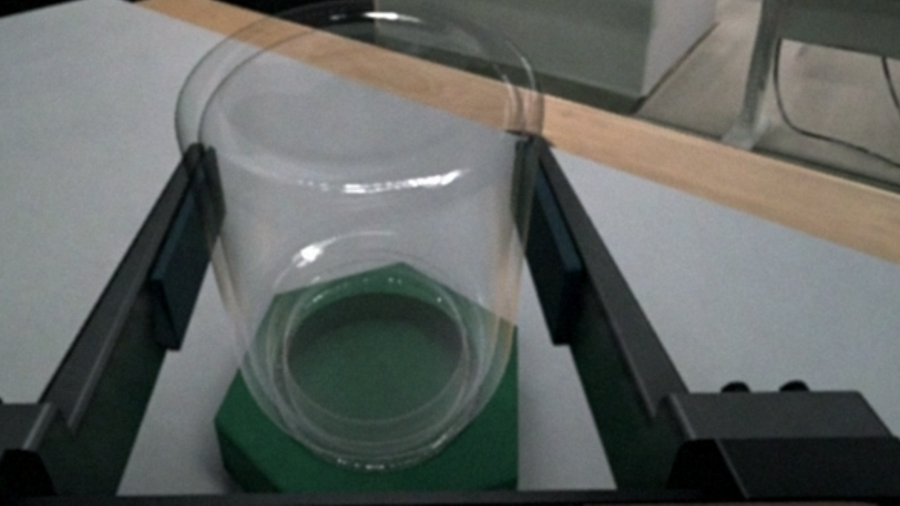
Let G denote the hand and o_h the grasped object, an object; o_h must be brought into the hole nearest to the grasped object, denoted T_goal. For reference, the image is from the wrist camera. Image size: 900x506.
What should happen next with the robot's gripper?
Tilt the object's back end 9° farther from the camera, pivoting on its lower end. Shift the object 4.9 mm farther from the camera. Then slide it straight in.
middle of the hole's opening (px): (376, 368)
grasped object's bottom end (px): (376, 360)
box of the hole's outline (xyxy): [271, 292, 481, 473]
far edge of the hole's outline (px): (371, 292)
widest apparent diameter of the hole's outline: 210 px
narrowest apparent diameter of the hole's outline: 181 px
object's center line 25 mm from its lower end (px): (373, 307)
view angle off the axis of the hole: 41°
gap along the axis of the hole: 8.9 mm
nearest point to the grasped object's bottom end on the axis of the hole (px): (374, 347)
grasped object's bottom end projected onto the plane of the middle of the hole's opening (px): (377, 382)
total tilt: 9°
